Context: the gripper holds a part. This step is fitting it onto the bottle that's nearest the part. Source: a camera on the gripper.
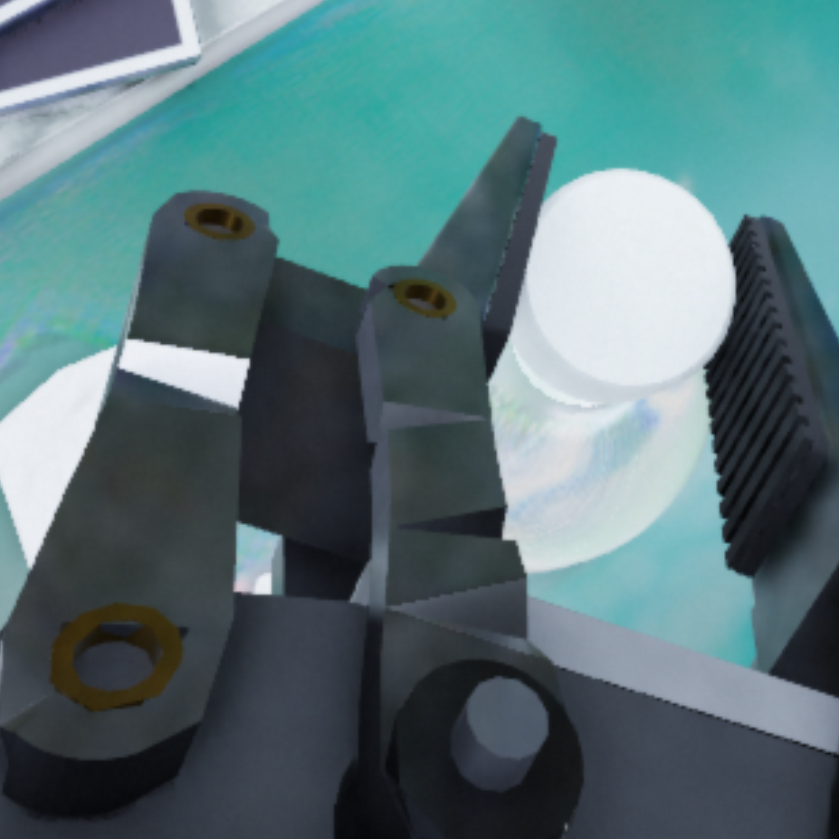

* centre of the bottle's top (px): [585, 331]
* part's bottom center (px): [606, 294]
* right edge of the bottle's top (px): [658, 334]
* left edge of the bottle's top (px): [511, 328]
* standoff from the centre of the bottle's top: 37.7 mm
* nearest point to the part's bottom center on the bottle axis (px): [608, 276]
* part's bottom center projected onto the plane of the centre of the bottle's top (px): [583, 346]

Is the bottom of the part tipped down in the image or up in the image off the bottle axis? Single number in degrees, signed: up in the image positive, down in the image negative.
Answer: 7

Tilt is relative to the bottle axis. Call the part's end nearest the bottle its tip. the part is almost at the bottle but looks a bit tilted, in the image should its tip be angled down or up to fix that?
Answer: its tip should be angled down.

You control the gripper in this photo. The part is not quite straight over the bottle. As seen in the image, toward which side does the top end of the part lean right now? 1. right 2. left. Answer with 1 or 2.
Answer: 1

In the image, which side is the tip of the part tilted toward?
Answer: Left

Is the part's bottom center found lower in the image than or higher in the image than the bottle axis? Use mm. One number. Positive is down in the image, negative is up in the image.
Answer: 3.1
